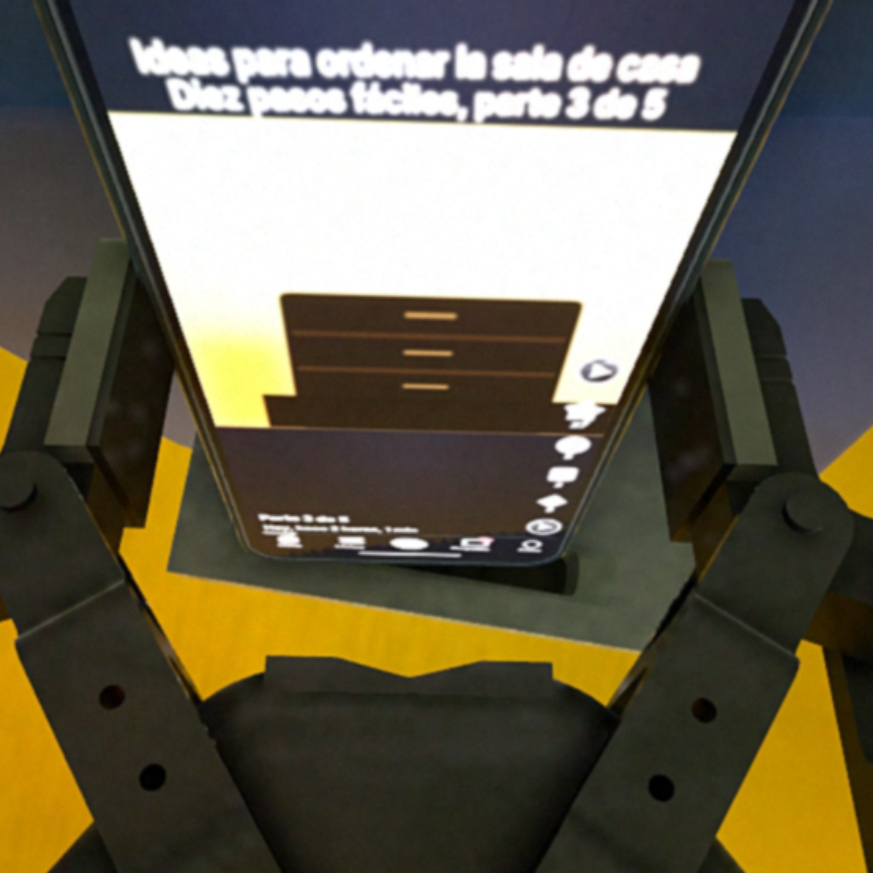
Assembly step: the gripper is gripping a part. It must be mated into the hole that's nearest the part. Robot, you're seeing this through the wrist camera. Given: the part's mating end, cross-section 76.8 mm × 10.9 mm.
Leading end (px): (403, 546)
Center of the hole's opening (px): (424, 548)
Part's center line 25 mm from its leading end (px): (405, 500)
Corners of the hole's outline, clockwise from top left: (274, 499), (581, 551), (575, 597), (265, 545)
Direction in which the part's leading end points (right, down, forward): [-0.03, 0.45, 0.89]
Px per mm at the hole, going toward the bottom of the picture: 4.0
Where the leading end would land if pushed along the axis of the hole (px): (403, 547)

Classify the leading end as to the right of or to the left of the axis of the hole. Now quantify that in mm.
5.2 mm left

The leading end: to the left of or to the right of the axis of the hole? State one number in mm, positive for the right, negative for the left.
-5.2

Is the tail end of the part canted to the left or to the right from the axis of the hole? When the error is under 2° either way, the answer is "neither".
neither

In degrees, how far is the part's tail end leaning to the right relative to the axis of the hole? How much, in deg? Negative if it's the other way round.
1

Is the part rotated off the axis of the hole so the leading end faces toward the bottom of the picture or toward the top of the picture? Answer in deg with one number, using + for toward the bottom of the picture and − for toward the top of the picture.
18

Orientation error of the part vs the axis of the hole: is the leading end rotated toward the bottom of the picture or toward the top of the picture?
Down

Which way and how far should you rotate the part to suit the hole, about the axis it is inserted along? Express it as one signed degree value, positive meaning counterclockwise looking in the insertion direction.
-8°

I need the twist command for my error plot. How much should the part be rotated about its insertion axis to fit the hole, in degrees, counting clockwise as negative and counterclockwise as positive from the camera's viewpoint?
-8°
